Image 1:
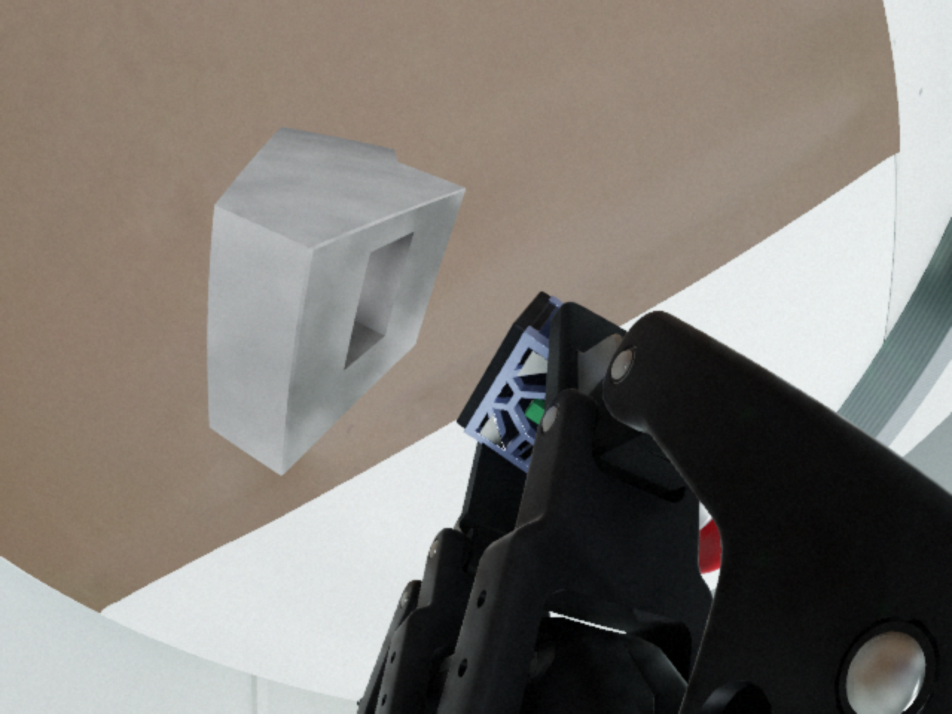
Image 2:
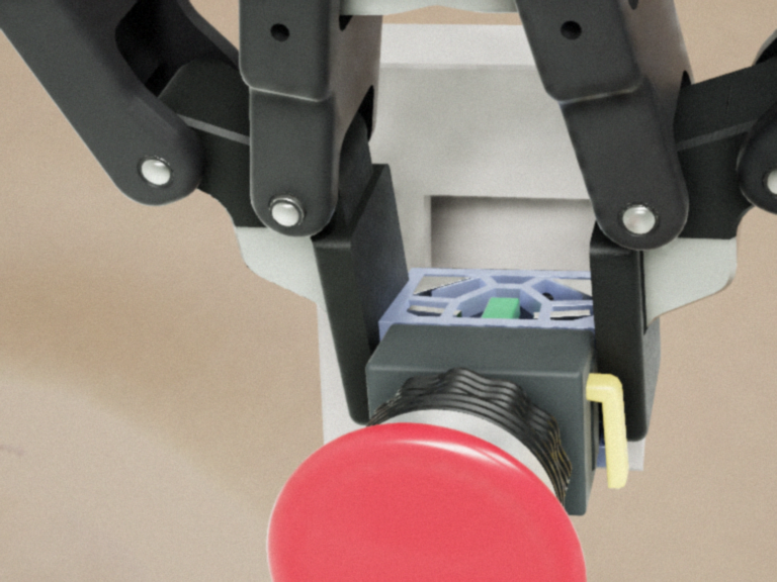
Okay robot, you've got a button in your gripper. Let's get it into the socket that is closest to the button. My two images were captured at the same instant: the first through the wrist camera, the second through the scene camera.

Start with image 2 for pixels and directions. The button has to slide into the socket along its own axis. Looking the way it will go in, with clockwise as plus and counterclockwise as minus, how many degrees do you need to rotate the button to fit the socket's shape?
+4°
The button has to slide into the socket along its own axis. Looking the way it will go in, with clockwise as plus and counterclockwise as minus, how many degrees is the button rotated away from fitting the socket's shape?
-4°
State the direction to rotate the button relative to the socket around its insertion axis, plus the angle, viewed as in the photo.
clockwise, 4°
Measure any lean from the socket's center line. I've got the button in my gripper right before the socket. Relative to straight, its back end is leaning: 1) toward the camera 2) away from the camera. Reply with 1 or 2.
1
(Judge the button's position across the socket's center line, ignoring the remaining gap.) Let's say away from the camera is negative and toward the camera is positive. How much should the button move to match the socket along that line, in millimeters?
-3.6 mm
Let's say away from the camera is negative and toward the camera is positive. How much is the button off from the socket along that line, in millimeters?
+3.6 mm
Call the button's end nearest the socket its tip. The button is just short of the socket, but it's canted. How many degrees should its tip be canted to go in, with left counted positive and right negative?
+7°
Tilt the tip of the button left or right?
Left
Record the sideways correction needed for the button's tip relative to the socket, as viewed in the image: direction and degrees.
Left, 7°
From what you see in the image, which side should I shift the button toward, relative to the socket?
The left
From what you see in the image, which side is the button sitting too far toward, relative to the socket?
The right
